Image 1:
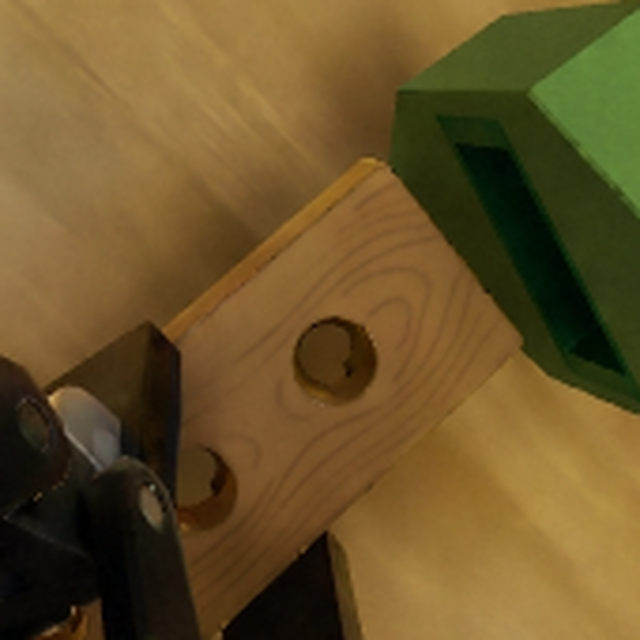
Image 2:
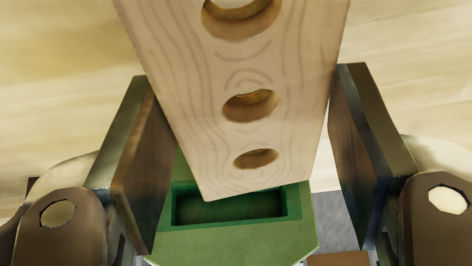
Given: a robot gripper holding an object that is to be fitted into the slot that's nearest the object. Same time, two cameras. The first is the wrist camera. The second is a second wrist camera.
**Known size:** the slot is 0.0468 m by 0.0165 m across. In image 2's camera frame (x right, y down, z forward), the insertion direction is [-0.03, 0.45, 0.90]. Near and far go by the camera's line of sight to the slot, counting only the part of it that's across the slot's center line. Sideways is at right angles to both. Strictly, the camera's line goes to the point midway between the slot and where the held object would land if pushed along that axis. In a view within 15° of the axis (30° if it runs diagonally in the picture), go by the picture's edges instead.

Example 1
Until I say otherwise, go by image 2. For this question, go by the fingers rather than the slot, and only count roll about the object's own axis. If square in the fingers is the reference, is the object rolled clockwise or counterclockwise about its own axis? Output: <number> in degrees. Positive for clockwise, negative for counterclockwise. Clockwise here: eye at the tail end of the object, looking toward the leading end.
-9

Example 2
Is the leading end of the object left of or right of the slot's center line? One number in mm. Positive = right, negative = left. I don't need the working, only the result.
9.1

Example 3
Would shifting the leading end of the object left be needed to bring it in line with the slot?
yes

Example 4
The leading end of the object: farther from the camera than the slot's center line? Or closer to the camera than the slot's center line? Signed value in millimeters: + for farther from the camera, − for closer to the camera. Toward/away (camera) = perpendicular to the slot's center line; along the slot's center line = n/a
6.7

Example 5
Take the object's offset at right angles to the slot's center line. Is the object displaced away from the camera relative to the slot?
Yes

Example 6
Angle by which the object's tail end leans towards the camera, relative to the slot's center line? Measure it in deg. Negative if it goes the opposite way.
-2

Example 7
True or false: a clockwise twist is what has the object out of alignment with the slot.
False

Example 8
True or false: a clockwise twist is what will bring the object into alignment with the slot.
True

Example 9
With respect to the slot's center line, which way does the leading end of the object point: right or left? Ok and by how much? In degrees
7 degrees right

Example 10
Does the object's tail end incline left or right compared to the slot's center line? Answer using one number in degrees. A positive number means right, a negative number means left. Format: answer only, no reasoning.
-7
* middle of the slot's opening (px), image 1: [540, 259]
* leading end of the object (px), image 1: [450, 244]
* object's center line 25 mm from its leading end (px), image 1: [342, 341]
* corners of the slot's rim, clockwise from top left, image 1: [454, 143], [511, 148], [626, 376], [565, 352]
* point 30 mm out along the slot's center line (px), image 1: [409, 364]
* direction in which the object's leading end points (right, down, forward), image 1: [0.75, -0.64, 0.16]
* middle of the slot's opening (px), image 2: [229, 202]
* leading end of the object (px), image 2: [255, 180]
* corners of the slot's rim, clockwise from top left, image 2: [171, 185], [284, 179], [289, 218], [171, 225]
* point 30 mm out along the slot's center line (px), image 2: [230, 176]
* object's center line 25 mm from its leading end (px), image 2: [252, 151]
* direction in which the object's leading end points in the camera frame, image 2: [0.09, 0.49, 0.87]
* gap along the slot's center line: 11.3 mm
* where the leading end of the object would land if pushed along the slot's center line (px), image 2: [253, 189]
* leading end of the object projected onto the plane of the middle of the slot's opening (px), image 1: [499, 207]
